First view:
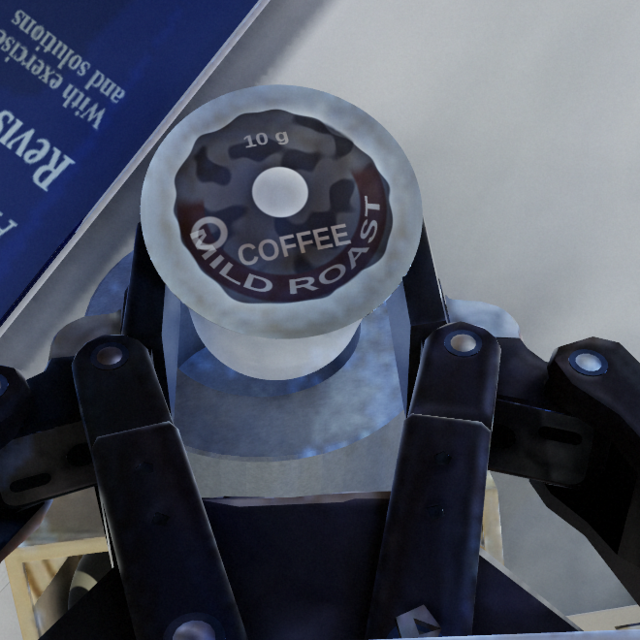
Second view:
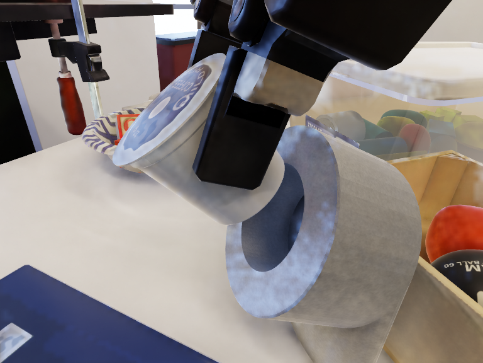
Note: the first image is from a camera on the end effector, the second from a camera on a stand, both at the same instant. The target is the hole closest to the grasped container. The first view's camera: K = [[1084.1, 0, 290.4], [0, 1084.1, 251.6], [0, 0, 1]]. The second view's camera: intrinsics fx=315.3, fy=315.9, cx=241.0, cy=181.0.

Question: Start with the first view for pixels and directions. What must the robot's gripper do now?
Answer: Tilt the grasped container's back end 25 degrees to the far side, pivoting on its leading end. Shift the grasped container 3.5 mm left and 7.8 mm to the far side. Then slide it straight in.
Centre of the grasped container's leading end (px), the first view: [275, 298]
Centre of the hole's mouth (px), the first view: [259, 320]
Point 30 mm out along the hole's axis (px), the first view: [260, 218]
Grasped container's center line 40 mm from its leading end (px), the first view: [281, 218]
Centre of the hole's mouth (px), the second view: [268, 215]
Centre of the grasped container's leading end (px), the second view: [246, 187]
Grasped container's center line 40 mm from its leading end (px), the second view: [177, 117]
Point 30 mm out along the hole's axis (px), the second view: [204, 197]
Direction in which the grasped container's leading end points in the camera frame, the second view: [0.59, 0.61, 0.53]
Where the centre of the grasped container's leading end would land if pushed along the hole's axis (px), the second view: [274, 196]
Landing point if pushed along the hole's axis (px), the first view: [274, 344]
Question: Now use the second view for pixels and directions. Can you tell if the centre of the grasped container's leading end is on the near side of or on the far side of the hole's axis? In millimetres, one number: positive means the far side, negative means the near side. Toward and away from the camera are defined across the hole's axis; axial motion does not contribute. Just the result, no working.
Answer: -0.5
